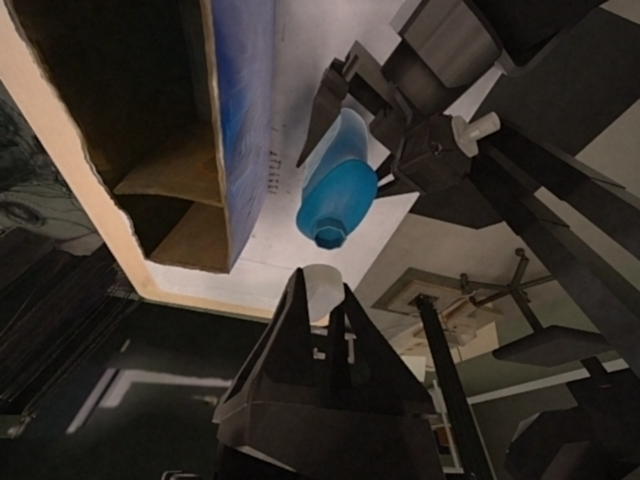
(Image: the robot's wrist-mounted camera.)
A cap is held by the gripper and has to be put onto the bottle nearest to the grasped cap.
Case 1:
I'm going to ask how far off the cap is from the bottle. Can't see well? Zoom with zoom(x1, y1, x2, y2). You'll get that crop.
zoom(250, 200, 380, 330)
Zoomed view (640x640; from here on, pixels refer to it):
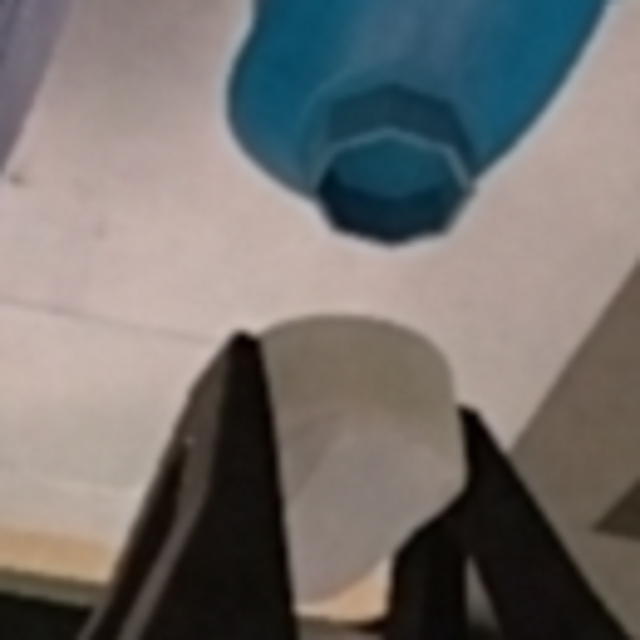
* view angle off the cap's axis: 54°
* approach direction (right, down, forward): [0.05, -0.70, 0.71]
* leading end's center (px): (337, 387)
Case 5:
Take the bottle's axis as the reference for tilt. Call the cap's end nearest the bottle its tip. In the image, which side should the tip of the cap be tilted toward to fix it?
Right
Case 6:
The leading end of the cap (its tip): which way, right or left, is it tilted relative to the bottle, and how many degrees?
Left, 3°
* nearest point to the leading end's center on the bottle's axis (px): (383, 376)
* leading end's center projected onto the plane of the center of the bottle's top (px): (350, 204)
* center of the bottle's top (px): (390, 192)
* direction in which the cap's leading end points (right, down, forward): [0.00, -0.69, 0.72]
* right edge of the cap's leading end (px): (454, 388)
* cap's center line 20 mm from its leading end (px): (337, 521)
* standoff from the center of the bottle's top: 35.1 mm
